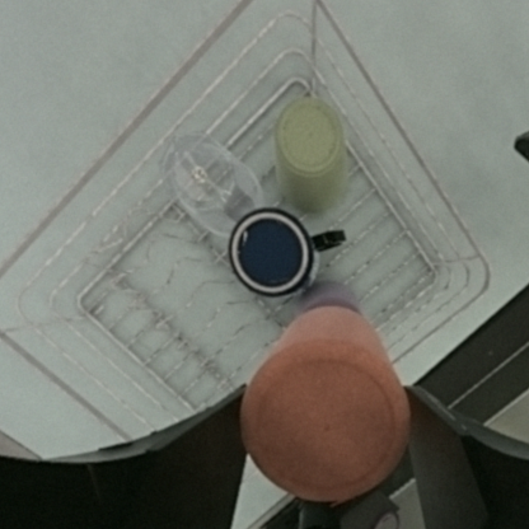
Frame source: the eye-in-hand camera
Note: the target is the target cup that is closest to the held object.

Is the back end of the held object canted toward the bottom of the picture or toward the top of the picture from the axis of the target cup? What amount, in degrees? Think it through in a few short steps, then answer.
Leading end at [330, 360]
50 mm back along its center line: [329, 375]
If it were straight, that would be at [333, 382]
The difference has a component of 6.6 px toward the top of the picture
At about 1.46 px/mm, that's 6.6 / 1.46 = 4.5 mm
Its back end leans asin(4.5 / 50) = 5° that way, so its leading end points toward the bottom of the picture
So: Up, 5 deg
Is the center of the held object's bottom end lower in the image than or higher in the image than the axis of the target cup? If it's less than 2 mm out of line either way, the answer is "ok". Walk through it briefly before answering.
Leading end at [330, 360], target cup at [332, 333]
Gap along the axis ≈ 23.9 mm
Pushed straight on, it lands at [330, 353]
Its miss has a component of 19.4 px toward the bottom of the picture
Scale that way ≈ 1.1 px/mm
Offset = 19.4 / 1.1 = 17.6 mm
So: Lower
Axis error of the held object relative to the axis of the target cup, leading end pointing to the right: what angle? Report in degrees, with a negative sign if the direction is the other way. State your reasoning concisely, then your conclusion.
Leading end at [330, 360]
50 mm back along its center line: [329, 375]
If it were straight, that would be at [333, 382]
The difference has a component of 4.1 px to the left
At about 1.55 px/mm, that's 4.1 / 1.55 = 2.6 mm
Its back end leans asin(2.6 / 50) = 3° that way, so its leading end points to the right
So: 3
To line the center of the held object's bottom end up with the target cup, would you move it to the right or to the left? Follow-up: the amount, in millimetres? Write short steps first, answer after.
Leading end at [330, 360], target cup at [332, 333]
Gap along the axis ≈ 23.9 mm
Pushed straight on, it lands at [330, 353]
Its miss has a component of 2.4 px to the left
Scale that way ≈ 1.13 px/mm
Offset = 2.4 / 1.13 = 2.1 mm
So: Right, 2.1 mm
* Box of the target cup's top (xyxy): [298, 299, 365, 365]
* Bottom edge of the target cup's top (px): [332, 366]
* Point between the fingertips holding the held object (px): [327, 379]
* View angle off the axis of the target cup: 11 deg
